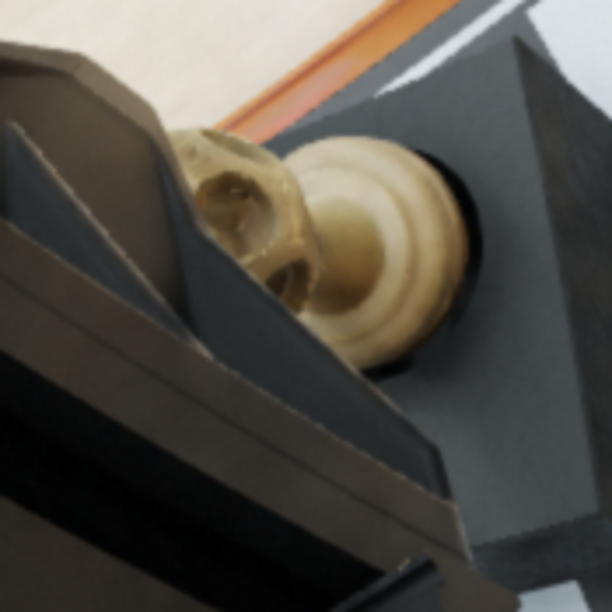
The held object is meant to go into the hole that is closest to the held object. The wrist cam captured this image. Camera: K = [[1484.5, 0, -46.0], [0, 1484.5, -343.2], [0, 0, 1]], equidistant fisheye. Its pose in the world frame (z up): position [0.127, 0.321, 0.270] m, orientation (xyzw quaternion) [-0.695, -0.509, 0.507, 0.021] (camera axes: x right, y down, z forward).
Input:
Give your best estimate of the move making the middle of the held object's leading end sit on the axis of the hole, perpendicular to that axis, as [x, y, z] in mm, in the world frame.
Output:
[-1.2, -2.6, 0.0]
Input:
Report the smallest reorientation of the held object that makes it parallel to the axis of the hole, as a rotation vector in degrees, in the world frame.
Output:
[3, -17, 0]
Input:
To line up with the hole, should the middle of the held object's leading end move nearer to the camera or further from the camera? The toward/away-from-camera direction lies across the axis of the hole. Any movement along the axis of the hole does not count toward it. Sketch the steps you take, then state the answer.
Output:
Leading end at (359, 254), hole at (367, 264)
Gap along the axis ≈ 7.6 mm
Pushed straight in, it lands at (382, 266)
Its miss has a component of 13.8 px nearer to the camera
Scale that way ≈ 5.04 px/mm
Offset = 13.8 / 5.04 = 2.7 mm
Answer: further
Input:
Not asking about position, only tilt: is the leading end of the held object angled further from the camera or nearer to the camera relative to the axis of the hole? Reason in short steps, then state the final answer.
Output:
Leading end at (359, 254)
30 mm back along its center line: (271, 251)
If it were straight, that would be at (253, 197)
The difference has a component of 37.6 px nearer to the camera
At about 5.48 px/mm, that's 37.6 / 5.48 = 6.9 mm
Its tail end leans asin(6.9 / 30) = 13° that way, so its leading end points further from the camera
Answer: further
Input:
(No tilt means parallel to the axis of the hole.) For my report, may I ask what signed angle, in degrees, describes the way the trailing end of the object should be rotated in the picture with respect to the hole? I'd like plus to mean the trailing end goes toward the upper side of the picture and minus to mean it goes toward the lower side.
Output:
+10°
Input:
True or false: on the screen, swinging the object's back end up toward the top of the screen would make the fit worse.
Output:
False
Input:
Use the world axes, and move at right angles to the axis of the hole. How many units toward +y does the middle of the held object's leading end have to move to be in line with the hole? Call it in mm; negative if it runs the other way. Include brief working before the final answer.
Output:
Move toward the bottom of the picture ≈ 0.8 mm, along [0.74, -0.67, 0.00]
Move further from the camera ≈ 2.7 mm, along [-0.67, -0.74, 0.00]
y: 0.8 × -0.67 + 2.7 × -0.74 = -2.5 mm
Answer: -2.5
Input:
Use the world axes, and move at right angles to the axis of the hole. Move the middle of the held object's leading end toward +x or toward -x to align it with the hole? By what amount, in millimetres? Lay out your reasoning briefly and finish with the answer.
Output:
Move toward the bottom of the picture ≈ 0.8 mm, along [0.74, -0.67, 0.00]
Move further from the camera ≈ 2.7 mm, along [-0.67, -0.74, 0.00]
x: 0.8 × 0.74 + 2.7 × -0.67 = -1.2 mm
Answer: 1.2 mm -x
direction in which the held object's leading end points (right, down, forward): [0.63, 0.35, 0.70]
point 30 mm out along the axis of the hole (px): (266, 211)
